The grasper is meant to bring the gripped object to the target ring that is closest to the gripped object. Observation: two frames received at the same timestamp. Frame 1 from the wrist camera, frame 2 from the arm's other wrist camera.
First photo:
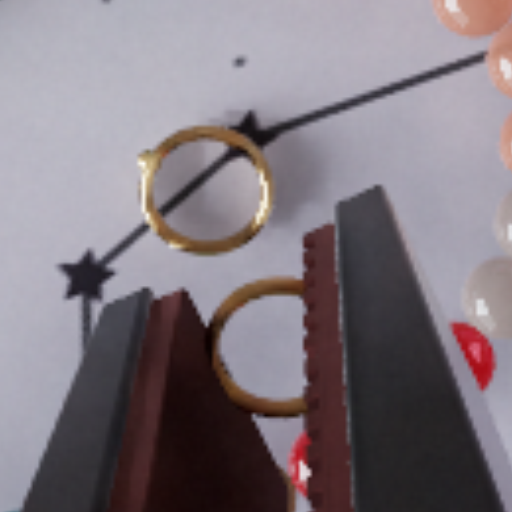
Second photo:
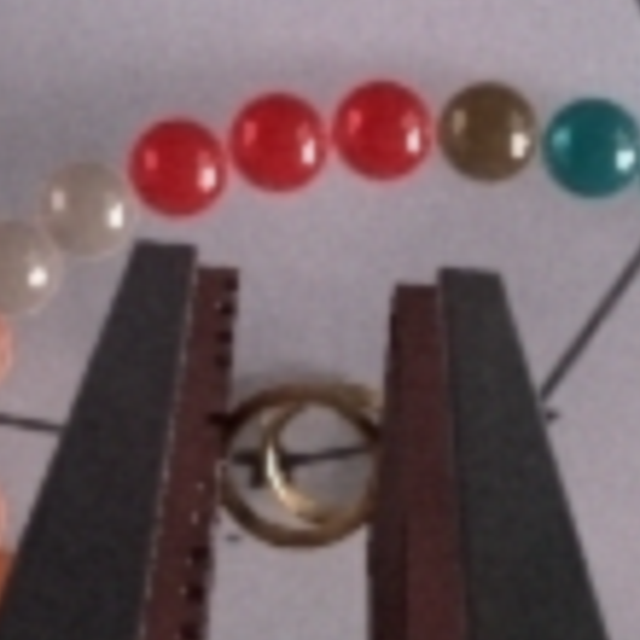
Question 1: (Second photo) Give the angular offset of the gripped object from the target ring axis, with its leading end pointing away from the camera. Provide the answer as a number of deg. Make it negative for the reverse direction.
3
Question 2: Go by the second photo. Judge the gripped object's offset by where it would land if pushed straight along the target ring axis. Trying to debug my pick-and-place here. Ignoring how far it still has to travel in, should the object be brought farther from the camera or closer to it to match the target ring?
Farther
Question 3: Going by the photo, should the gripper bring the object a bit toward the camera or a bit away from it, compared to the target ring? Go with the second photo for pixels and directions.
A bit away from the camera, 9.7 mm.
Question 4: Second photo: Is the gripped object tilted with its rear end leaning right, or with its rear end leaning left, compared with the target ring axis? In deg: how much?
0°
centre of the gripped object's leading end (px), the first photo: [282, 338]
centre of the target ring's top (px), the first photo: [202, 192]
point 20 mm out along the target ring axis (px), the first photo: [189, 270]
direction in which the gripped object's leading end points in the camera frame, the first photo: [-0.04, -0.30, 0.95]
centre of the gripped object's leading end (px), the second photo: [295, 460]
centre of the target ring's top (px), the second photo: [340, 466]
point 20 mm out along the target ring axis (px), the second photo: [337, 599]
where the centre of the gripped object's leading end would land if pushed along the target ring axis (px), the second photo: [302, 354]
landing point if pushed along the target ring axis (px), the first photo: [283, 263]
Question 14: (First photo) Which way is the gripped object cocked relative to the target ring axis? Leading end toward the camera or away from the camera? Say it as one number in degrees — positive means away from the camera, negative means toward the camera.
-3
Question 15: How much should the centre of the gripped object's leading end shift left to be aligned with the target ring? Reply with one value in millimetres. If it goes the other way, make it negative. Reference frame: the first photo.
8.2
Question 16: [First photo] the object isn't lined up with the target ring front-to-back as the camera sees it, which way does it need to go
forward, toward the camera
